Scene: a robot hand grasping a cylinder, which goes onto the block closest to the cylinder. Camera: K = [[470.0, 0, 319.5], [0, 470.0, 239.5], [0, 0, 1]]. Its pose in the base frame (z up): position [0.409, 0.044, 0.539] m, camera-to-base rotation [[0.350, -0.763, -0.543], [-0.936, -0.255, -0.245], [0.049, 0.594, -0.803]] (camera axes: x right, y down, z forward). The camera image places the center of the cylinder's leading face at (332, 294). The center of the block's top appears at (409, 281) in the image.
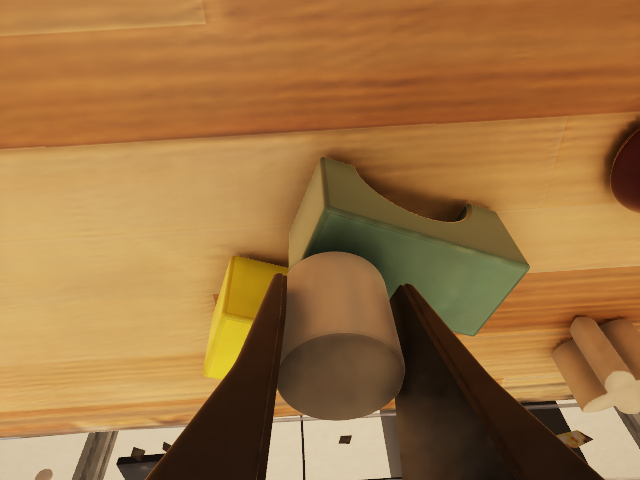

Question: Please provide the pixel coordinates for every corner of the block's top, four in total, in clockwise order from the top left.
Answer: (326, 207), (533, 267), (475, 339), (287, 295)

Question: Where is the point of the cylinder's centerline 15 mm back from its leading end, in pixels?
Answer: (336, 332)

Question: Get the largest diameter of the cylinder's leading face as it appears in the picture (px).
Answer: 106 px

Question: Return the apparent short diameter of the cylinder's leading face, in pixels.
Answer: 83 px

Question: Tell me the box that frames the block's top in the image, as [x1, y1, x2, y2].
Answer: [287, 207, 533, 339]

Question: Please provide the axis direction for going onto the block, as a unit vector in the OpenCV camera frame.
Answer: [-0.05, -0.59, 0.80]

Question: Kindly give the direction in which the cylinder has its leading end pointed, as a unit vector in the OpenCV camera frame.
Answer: [-0.03, -0.53, 0.85]

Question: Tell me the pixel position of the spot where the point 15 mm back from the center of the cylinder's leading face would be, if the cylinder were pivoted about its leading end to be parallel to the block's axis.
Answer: (337, 336)

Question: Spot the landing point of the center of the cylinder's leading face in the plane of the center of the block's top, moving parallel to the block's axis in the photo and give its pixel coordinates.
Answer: (332, 287)

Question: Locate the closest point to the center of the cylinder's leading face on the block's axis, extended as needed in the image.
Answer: (411, 288)

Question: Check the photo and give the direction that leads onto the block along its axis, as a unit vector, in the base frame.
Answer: [0.00, 0.00, -1.00]

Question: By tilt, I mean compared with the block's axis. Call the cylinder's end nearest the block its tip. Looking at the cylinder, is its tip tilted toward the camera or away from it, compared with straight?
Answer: away

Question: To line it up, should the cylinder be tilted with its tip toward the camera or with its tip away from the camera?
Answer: Tilt it 4° with its tip toward the camera.

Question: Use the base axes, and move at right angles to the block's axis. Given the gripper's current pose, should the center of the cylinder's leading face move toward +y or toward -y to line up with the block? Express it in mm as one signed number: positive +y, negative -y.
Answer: -19.6

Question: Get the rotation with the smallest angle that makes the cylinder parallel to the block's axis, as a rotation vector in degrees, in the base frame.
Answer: [2, -4, 0]

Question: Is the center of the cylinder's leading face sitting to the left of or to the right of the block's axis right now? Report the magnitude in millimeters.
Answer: Left, 21.1 mm

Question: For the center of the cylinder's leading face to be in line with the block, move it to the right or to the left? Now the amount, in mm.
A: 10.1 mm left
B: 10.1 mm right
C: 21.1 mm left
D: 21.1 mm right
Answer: D

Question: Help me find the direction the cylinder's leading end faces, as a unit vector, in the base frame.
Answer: [-0.07, -0.04, -1.00]
